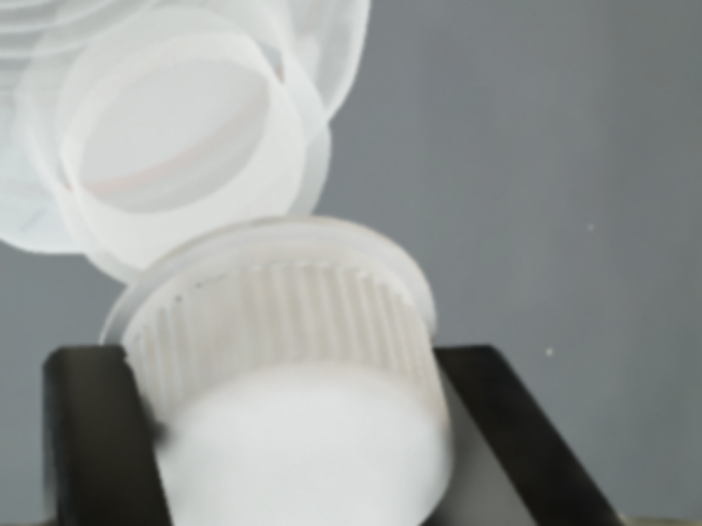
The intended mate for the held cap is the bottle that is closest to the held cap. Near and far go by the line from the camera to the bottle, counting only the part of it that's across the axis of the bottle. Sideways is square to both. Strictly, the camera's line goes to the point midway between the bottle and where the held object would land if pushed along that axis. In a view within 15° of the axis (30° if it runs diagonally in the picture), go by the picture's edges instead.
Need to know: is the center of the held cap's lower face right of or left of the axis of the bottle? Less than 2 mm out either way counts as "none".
none
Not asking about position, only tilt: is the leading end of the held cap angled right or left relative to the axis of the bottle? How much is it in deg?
right, 10 deg
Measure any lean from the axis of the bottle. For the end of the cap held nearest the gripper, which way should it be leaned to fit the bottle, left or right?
right
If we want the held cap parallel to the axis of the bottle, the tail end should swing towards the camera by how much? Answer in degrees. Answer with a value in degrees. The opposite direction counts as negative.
12
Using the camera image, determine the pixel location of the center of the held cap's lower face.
[264, 339]
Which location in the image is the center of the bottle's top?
[191, 171]
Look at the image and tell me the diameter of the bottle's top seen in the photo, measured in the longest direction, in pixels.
237 px
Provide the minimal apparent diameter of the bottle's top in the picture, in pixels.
205 px
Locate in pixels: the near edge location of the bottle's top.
[144, 72]
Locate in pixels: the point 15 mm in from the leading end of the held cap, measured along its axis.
[289, 475]
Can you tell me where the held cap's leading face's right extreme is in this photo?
[427, 281]
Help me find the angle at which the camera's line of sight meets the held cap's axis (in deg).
46 deg
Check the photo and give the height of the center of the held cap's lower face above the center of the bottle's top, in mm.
33 mm
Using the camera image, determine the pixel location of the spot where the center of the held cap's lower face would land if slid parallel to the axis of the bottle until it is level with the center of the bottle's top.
[184, 169]
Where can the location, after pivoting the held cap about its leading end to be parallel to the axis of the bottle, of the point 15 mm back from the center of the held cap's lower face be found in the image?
[309, 434]
